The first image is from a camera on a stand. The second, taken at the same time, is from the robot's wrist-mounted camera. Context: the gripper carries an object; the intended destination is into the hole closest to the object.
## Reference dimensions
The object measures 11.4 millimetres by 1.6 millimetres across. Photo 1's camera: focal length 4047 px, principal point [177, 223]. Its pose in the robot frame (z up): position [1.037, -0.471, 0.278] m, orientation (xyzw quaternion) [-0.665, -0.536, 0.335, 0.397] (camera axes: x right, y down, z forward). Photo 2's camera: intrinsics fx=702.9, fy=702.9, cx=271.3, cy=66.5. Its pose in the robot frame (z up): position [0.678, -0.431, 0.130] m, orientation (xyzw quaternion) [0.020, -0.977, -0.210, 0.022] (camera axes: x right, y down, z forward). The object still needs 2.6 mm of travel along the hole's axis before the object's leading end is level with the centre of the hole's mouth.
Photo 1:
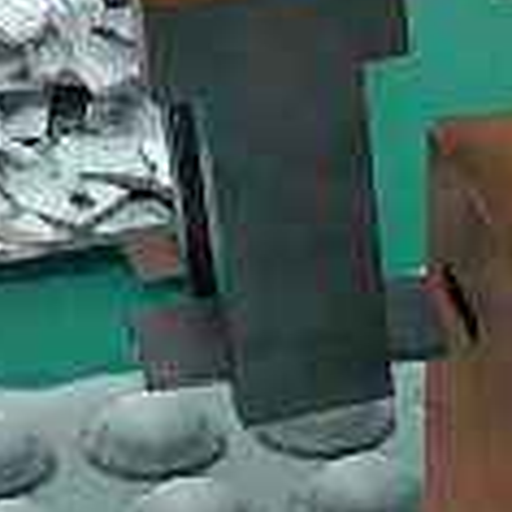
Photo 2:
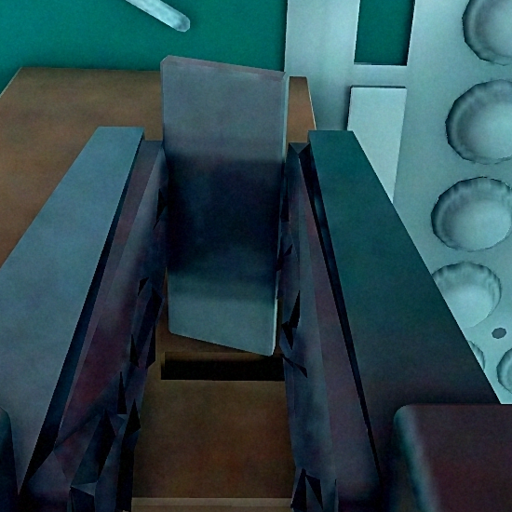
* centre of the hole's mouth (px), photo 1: [460, 303]
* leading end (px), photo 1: [436, 315]
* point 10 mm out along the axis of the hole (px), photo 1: [367, 314]
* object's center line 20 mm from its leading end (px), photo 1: [250, 336]
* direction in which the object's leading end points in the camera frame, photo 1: [0.98, -0.11, 0.18]
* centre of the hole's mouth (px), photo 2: [223, 366]
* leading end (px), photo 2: [221, 340]
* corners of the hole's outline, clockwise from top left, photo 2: [161, 351], [286, 353], [287, 381], [157, 379]
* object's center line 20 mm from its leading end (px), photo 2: [222, 181]
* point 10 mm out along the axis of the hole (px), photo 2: [225, 292]
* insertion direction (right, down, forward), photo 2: [-0.05, 0.91, 0.41]
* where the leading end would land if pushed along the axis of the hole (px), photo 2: [221, 358]
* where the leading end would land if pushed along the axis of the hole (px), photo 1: [461, 312]

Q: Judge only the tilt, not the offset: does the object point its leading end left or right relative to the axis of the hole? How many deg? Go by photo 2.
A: 1° right

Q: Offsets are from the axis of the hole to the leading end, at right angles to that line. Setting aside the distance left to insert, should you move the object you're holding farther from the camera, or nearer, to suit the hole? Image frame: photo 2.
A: Nearer

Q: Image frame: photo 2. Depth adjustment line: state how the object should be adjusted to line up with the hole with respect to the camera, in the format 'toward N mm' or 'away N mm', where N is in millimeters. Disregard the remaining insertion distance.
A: toward 1.0 mm

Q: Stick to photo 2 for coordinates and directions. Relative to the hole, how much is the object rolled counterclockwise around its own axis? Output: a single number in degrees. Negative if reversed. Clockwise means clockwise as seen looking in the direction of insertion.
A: -16

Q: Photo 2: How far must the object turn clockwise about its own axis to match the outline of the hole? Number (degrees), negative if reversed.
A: -16

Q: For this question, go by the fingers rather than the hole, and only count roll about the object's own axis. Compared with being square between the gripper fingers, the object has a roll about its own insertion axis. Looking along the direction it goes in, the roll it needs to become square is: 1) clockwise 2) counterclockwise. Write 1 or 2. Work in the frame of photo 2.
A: 2

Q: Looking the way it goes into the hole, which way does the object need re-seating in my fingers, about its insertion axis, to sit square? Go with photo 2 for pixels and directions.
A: Counterclockwise

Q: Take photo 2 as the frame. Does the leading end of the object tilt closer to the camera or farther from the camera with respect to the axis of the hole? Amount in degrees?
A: 1° farther

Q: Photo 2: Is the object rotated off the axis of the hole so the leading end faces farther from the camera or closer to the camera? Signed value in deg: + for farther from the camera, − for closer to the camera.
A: 1

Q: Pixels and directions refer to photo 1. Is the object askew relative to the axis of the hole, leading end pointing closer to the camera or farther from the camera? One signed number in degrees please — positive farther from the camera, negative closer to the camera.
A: 1

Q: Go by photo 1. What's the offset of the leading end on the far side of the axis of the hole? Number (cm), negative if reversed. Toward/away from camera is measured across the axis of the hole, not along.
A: 0.02
